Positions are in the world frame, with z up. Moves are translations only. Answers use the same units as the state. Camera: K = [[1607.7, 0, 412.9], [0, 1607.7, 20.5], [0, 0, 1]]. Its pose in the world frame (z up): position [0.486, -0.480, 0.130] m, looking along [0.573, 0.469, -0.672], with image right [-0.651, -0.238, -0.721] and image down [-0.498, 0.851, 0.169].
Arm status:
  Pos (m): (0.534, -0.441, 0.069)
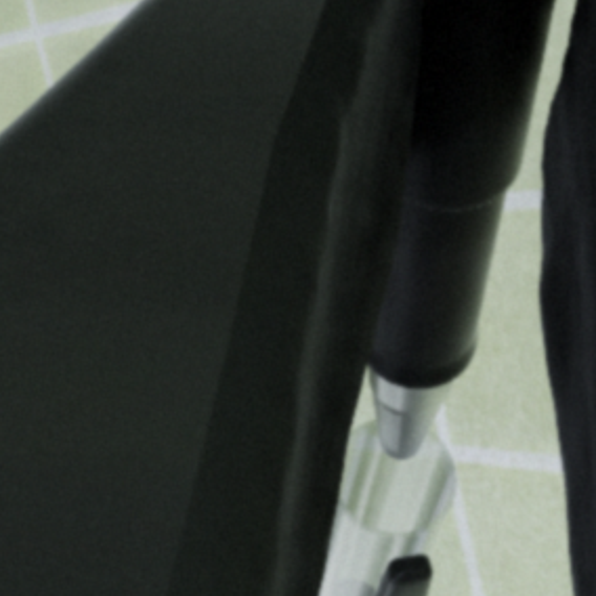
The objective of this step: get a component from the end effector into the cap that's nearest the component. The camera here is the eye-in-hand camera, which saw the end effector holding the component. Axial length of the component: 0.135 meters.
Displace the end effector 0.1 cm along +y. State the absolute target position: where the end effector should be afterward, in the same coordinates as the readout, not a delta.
(0.534, -0.440, 0.069)
